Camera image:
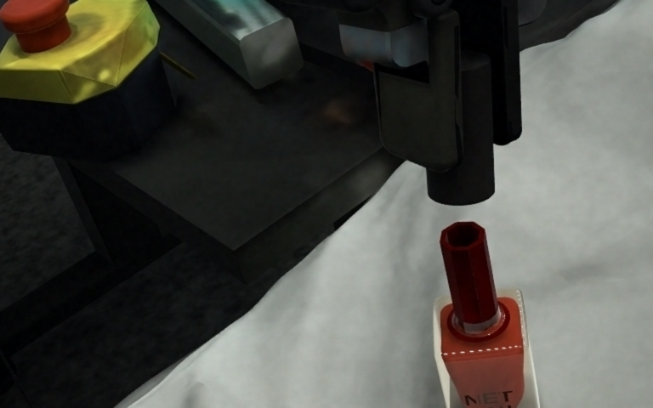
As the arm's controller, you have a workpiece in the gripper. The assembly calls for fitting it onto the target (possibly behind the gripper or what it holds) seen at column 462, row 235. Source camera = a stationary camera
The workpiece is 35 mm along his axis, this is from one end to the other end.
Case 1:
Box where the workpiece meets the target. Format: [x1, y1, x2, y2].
[330, 160, 560, 390]
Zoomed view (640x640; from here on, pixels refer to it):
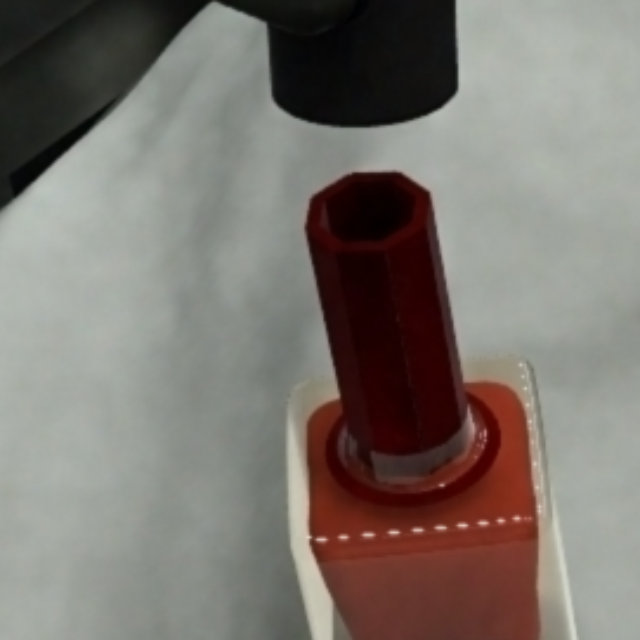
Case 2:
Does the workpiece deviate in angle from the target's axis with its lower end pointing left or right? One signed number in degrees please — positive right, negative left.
-7.1
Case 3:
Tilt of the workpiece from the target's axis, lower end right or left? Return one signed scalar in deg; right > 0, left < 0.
-7.1
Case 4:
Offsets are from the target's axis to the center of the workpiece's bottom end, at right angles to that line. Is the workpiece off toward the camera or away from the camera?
toward the camera
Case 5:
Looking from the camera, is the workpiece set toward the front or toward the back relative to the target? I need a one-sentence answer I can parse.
It is set toward the front.
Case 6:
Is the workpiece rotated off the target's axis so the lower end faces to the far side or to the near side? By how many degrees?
Near side, 13.6°
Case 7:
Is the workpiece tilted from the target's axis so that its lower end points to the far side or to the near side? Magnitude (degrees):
Near side, 13.6°
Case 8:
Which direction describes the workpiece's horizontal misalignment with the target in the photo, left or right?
Right
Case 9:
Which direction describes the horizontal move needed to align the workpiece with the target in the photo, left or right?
Left
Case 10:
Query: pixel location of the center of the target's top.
(367, 210)
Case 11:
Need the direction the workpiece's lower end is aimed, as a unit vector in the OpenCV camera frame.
[0.10, 0.91, 0.40]
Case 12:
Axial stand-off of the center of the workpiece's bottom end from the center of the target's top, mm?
22.3 mm
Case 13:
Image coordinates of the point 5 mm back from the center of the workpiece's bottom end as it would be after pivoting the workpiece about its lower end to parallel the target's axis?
(356, 47)
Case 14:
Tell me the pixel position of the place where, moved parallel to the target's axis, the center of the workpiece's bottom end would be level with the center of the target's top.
(398, 274)
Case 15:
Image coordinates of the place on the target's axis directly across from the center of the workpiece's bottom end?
(332, 29)
